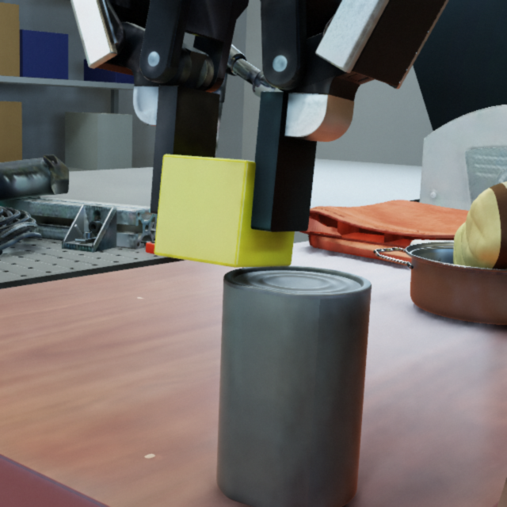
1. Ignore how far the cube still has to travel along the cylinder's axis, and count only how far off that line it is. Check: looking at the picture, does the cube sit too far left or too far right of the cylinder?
Too far left
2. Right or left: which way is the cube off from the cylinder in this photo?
It's off to the left.
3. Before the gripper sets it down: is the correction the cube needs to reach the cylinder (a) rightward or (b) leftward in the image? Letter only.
a
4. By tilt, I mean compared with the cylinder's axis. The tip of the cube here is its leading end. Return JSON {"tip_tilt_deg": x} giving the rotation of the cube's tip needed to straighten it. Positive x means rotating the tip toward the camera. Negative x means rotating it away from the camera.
{"tip_tilt_deg": -6}
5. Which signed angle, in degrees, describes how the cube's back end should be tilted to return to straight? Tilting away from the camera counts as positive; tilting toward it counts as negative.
-6°
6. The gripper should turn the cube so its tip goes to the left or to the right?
So the tip goes to the right.
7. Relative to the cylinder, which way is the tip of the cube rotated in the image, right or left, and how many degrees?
Left, 3 degrees
